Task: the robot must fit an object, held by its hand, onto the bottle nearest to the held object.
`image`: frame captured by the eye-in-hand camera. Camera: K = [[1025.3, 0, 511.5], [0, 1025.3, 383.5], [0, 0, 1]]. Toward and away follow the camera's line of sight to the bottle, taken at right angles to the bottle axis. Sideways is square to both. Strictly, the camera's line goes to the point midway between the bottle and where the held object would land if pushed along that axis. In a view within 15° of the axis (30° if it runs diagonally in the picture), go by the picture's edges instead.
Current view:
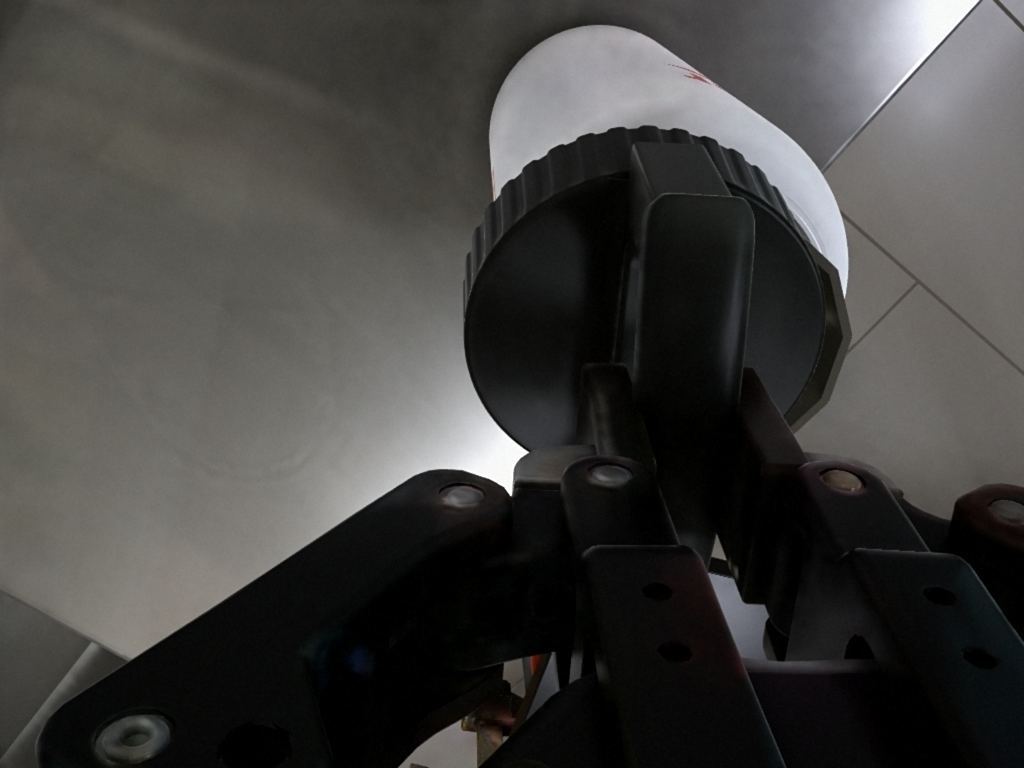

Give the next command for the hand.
Tilt the object's rear end 5° right and 6° to the near side, pivoting on its leading end. Move the object 9.3 mm right and 23.8 mm to the far side. Then slide it straight on.
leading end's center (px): (631, 289)
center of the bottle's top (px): (709, 347)
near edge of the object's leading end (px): (556, 144)
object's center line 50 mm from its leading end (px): (664, 429)
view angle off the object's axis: 28°
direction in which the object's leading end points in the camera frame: [-0.01, -0.54, 0.84]
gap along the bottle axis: 8.4 mm
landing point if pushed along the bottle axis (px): (626, 275)
